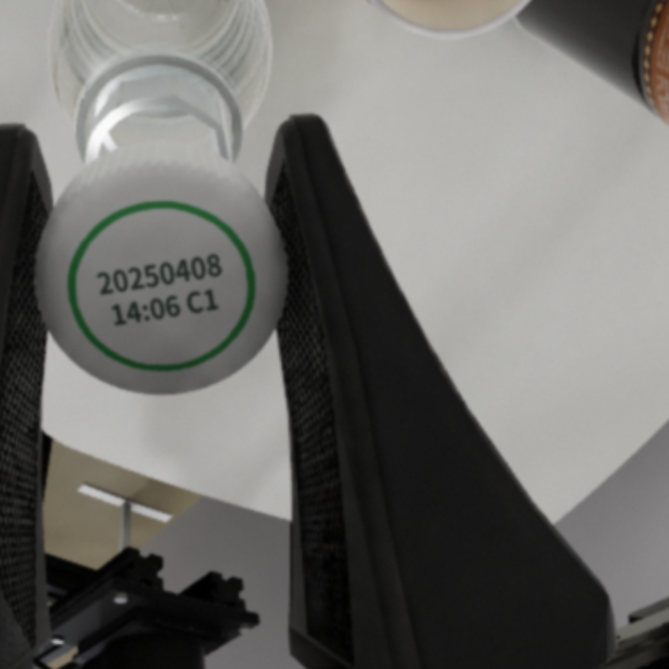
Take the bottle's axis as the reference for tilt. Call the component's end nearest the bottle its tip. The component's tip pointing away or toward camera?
away
